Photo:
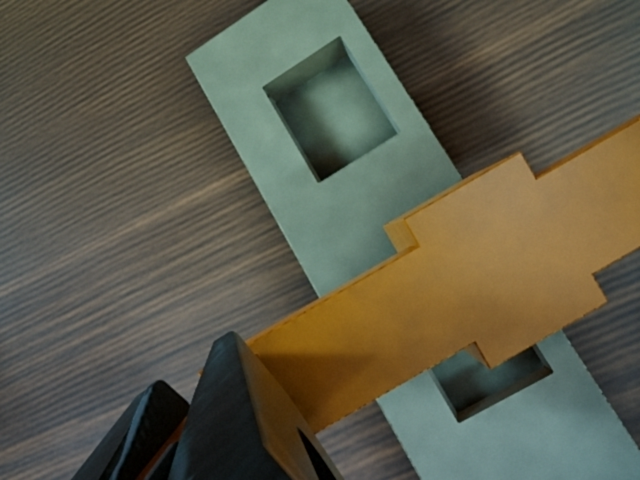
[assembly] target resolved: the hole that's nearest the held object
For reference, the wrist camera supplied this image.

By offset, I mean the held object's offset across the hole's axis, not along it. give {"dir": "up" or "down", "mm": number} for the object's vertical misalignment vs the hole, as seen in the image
{"dir": "up", "mm": 17.8}

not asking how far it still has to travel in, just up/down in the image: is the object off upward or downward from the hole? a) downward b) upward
b

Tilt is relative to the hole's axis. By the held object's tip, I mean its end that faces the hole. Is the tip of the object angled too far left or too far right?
Too far left

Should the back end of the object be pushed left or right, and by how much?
Left, 11.9°

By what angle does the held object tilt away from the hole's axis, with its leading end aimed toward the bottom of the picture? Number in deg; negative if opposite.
-5.2

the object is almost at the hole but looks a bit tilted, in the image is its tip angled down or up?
its tip is angled up.
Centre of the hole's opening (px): (469, 338)
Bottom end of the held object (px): (459, 256)
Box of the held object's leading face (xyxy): [382, 175, 535, 338]
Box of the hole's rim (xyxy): [390, 255, 554, 423]
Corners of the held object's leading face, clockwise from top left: (382, 226), (470, 175), (535, 287), (447, 338)
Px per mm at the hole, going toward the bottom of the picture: 4.6
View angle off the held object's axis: 13.8°
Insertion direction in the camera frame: [0.21, 0.10, 0.97]
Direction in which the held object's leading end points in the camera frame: [0.01, 0.01, 1.00]

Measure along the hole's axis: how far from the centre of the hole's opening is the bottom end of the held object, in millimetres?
Can't tell exactly from nearly end-on: probably 2 to 15 mm. A side view would help.
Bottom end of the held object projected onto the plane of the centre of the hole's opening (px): (458, 258)
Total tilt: 13.0°
